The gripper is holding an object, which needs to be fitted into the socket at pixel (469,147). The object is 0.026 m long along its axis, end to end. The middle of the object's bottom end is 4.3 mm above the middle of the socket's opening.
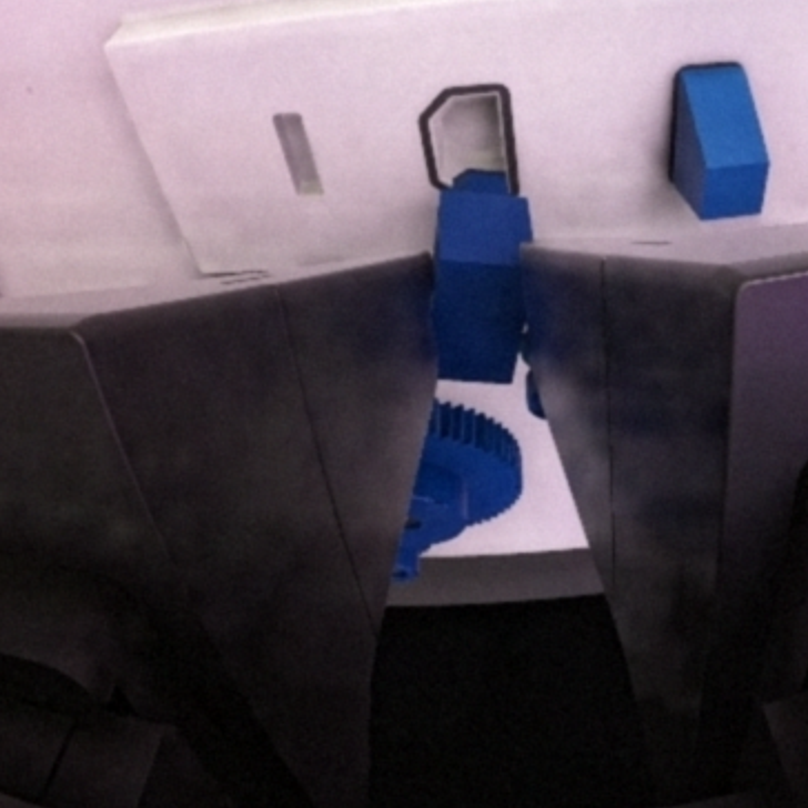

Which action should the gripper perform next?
Swing the object's rear end 8° farther from the camera, pivoting on its leading end. Move the object 0.8 mm left and 9.9 mm closer to the camera. Then guide it straight in.
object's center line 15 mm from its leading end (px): (475, 274)
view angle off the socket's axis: 37°
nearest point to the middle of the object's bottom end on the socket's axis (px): (469, 165)
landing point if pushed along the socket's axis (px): (473, 196)
